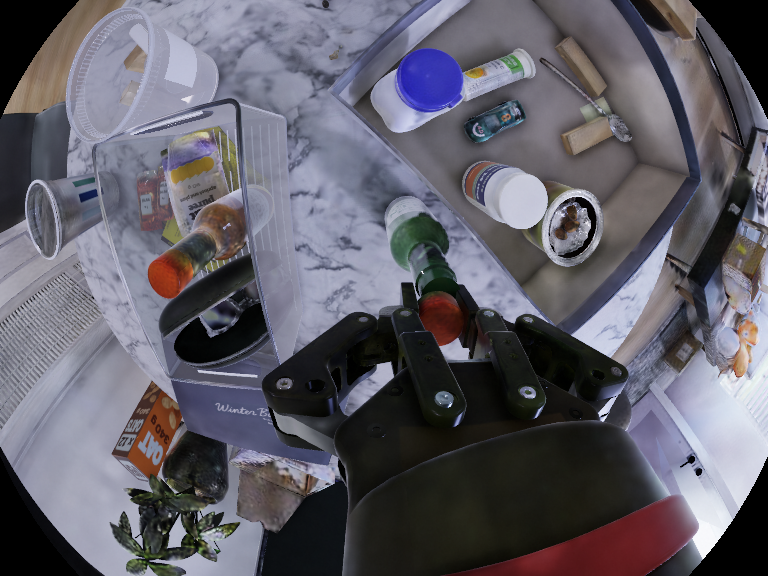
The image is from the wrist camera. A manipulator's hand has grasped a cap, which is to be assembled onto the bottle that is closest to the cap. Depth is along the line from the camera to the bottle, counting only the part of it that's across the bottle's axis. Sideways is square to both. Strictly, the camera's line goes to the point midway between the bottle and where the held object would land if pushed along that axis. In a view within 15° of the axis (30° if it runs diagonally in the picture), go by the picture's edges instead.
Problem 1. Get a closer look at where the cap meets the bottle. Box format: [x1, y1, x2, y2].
[380, 260, 480, 360]
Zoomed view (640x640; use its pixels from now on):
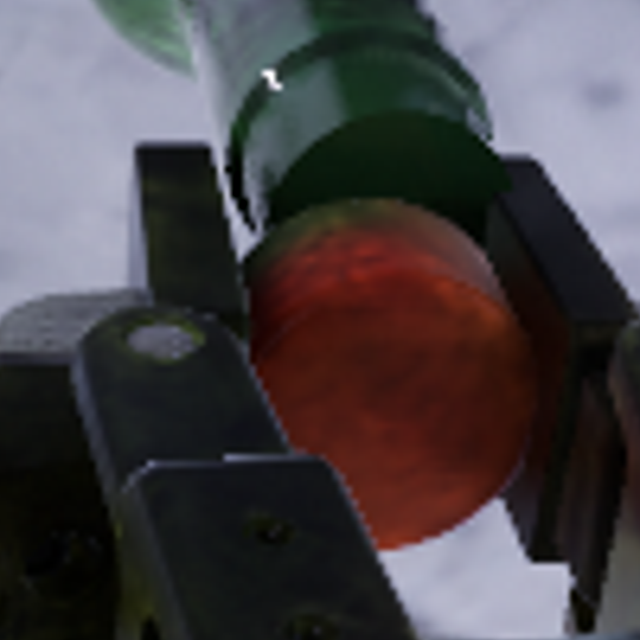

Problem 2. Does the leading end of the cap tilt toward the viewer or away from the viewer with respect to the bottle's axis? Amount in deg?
Away, 5°

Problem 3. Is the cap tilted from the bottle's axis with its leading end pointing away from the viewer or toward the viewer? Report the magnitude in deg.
Away, 5°

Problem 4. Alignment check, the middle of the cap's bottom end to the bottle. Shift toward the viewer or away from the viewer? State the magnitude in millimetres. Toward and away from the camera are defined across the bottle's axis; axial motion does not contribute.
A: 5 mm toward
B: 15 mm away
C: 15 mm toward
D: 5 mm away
A

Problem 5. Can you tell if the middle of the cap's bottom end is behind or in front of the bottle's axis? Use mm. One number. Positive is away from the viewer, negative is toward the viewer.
5

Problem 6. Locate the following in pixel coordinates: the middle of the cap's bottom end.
(356, 334)

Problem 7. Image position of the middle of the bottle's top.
(391, 227)

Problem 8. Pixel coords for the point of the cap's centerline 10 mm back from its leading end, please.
(376, 392)

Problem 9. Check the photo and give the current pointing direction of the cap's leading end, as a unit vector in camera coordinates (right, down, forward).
[-0.01, -0.40, 0.92]

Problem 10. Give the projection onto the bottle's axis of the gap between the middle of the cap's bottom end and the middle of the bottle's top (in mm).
6 mm

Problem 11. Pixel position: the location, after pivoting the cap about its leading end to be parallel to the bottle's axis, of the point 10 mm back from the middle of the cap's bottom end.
(379, 401)

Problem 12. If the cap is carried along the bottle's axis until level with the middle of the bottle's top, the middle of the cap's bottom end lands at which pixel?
(343, 298)
